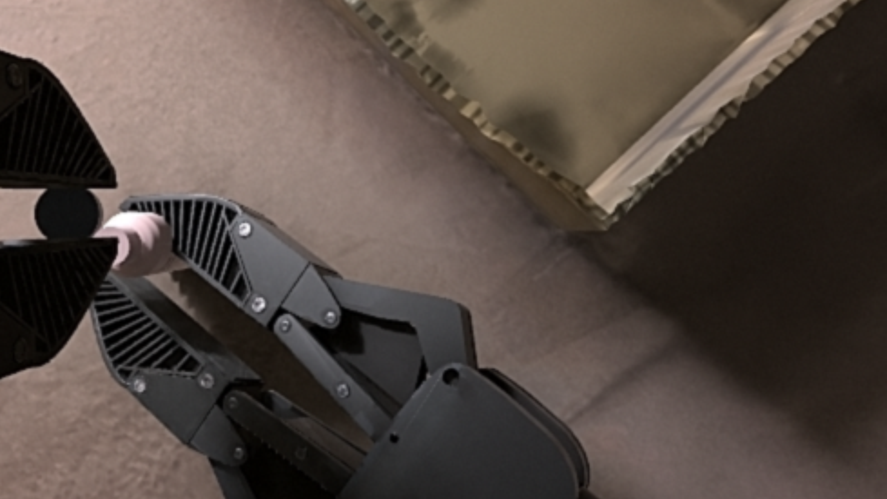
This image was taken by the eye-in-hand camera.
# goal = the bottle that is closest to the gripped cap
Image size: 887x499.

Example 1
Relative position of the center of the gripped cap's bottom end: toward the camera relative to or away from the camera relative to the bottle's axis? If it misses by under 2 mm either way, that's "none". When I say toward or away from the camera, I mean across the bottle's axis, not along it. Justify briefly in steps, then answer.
Leading end at (73, 214), bottle at (110, 246)
Gap along the axis ≈ 21.1 mm
Pushed straight on, it lands at (104, 215)
Its miss has a component of 4.9 px away from the camera
Scale that way ≈ 3.34 px/mm
Offset = 4.9 / 3.34 = 1.5 mm
Final answer: none

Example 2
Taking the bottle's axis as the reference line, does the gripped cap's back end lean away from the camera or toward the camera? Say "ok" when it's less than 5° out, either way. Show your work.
Leading end at (73, 214)
10 mm back along its center line: (69, 214)
If it were straight, that would be at (56, 213)
The difference has a component of 11.5 px toward the camera
At about 3.85 px/mm, that's 11.5 / 3.85 = 3.0 mm
Its back end leans asin(3.0 / 10) = 17° that way, so its leading end points away from the camera
Final answer: toward

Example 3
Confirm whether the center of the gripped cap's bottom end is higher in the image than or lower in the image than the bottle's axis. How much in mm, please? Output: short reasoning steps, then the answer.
Leading end at (73, 214), bottle at (110, 246)
Gap along the axis ≈ 21.1 mm
Pushed straight on, it lands at (104, 215)
Its miss has a component of 30.7 px up in the image
Scale that way ≈ 3.44 px/mm
Offset = 30.7 / 3.44 = 8.9 mm
Final answer: higher, 8.9 mm

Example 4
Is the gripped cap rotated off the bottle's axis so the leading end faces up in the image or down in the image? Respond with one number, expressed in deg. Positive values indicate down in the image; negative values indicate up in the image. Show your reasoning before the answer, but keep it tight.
Leading end at (73, 214)
10 mm back along its center line: (69, 214)
If it were straight, that would be at (56, 213)
The difference has a component of 0.3 px down in the image
At about 3.98 px/mm, that's 0.3 / 3.98 = 0.1 mm
Its back end leans asin(0.1 / 10) = 1° that way, so its leading end points up in the image
Final answer: -1
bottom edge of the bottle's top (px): (110, 266)
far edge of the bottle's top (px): (90, 246)
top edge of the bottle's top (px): (109, 226)
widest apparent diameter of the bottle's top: 39 px
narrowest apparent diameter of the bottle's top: 38 px
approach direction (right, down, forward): [0.08, 0.01, 1.00]
